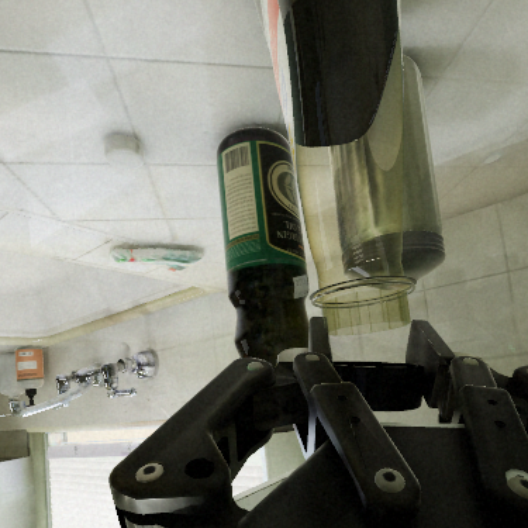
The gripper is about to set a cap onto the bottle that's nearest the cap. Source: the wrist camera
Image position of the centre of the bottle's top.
[366, 329]
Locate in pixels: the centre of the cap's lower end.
[372, 363]
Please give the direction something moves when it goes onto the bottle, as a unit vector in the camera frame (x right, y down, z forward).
[-0.12, -0.99, 0.09]
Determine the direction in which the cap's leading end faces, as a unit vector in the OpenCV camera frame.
[0.03, -1.00, -0.02]
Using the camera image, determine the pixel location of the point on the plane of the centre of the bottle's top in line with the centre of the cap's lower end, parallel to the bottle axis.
[367, 329]
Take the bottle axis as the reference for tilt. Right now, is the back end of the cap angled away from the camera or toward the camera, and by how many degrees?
Away from the camera, 5 degrees
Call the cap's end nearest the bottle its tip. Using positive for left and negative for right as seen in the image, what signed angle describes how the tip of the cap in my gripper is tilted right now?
-9°
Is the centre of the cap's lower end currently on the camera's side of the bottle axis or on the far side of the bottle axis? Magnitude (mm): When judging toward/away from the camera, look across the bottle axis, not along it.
Unclear from this view: somewhere between 11.0 mm to the camera's side and 10.0 mm to the far side. I'd look again from closer, or from another side.
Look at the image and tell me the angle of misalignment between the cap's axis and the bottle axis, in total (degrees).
10
